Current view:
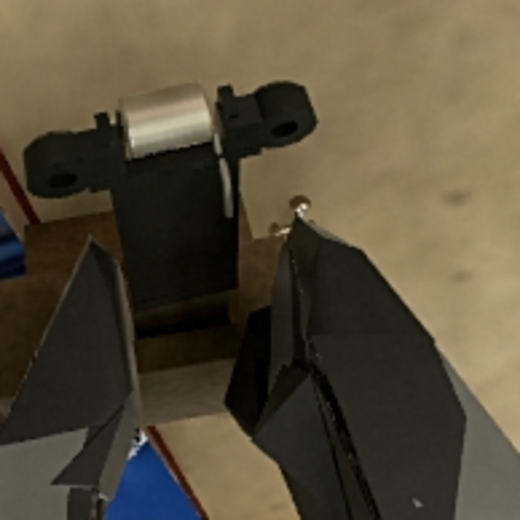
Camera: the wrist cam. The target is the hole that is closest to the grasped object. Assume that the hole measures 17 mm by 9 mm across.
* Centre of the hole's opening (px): [181, 301]
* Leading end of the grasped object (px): [181, 282]
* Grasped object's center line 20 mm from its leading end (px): [175, 221]
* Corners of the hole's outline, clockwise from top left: [122, 282], [230, 264], [241, 322], [129, 341]
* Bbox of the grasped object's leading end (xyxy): [126, 248, 237, 317]
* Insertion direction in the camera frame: [0.02, 0.53, 0.85]
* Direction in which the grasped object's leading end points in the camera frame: [0.03, 0.61, 0.79]
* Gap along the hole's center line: 10.2 mm
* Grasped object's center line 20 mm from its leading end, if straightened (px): [177, 235]
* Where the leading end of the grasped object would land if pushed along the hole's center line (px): [183, 301]
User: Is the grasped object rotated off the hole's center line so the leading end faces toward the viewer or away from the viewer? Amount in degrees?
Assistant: Toward, 5°
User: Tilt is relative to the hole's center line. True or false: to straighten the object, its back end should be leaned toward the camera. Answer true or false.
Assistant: true
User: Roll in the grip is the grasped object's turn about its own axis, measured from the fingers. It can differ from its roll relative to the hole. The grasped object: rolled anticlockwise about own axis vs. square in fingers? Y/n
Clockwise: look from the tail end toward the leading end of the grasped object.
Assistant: Yes
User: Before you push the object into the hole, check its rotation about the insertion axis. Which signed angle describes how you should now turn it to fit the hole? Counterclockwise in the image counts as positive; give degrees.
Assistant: -5°
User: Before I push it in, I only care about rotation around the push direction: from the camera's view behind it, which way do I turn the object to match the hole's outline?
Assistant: Clockwise
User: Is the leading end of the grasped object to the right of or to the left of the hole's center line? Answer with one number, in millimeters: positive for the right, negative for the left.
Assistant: 0.3
